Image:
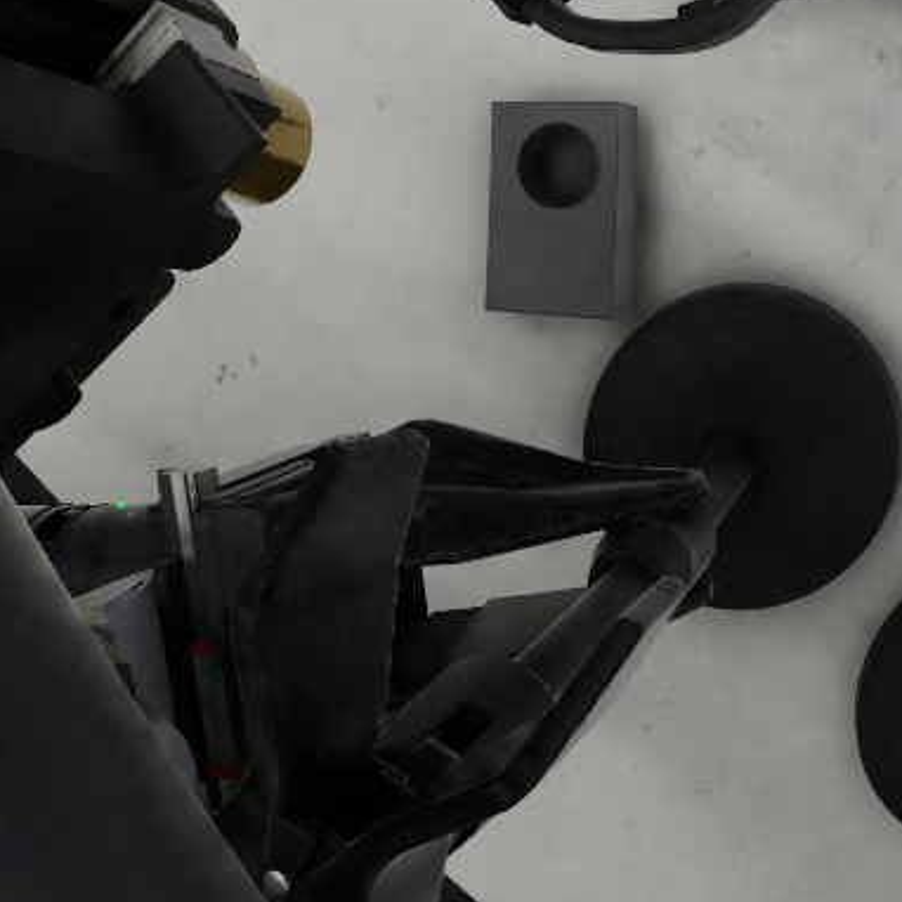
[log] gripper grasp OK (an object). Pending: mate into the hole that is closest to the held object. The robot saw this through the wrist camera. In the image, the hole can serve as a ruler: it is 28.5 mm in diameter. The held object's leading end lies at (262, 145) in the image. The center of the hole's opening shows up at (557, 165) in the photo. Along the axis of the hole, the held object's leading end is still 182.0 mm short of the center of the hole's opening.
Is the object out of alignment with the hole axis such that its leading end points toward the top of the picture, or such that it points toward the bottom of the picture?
down
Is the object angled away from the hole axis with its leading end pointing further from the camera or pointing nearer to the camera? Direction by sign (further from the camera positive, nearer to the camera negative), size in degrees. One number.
-6
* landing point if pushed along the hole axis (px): (554, 161)
